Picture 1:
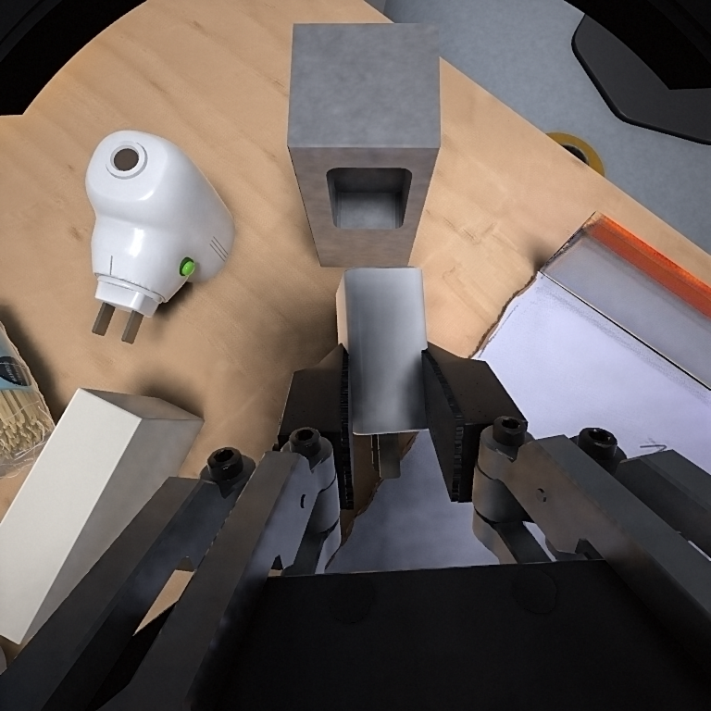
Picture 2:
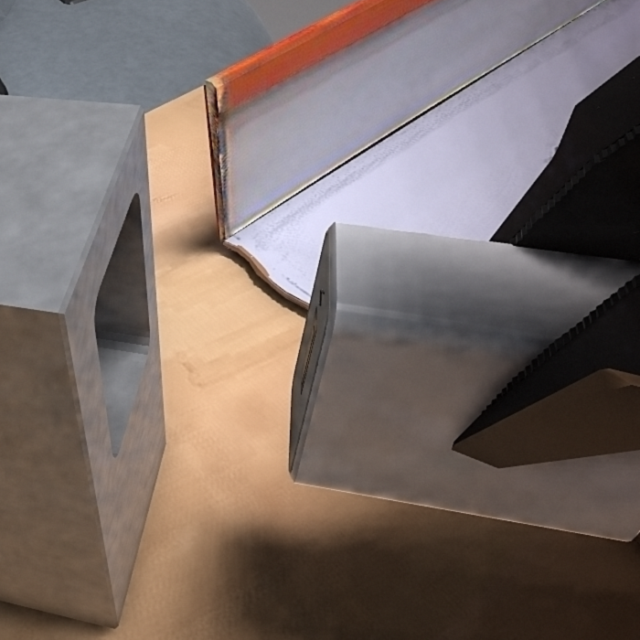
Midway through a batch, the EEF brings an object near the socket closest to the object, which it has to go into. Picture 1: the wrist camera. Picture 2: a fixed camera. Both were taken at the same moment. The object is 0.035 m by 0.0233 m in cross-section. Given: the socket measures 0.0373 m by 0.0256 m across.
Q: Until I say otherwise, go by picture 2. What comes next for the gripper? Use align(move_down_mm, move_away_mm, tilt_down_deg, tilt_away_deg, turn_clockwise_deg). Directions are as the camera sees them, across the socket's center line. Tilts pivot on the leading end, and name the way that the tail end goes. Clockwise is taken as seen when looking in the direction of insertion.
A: align(0.5, -3.1, 0, -7, -8)
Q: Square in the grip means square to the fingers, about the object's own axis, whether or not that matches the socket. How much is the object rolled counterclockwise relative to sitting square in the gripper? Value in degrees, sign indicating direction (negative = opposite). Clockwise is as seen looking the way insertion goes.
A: -8
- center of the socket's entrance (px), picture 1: (368, 202)
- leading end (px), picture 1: (374, 281)
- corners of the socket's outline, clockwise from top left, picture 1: (324, 167), (413, 167), (402, 229), (334, 228)
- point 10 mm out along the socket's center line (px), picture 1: (368, 230)
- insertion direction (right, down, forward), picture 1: [0.02, -0.99, 0.17]
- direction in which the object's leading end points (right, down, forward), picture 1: [-0.06, -1.00, 0.08]
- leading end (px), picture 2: (306, 353)
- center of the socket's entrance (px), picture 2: (126, 329)
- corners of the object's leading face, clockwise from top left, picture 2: (328, 210), (329, 313), (285, 491), (290, 382)
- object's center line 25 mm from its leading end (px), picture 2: (487, 380)
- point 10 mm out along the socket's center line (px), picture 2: (191, 339)
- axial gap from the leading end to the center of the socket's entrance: 27 mm
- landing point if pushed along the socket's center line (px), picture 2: (130, 327)
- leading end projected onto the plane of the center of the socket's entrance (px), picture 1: (375, 205)
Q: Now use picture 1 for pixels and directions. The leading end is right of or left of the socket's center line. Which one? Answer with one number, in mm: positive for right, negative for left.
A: 2
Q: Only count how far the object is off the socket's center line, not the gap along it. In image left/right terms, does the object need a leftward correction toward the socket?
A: Yes
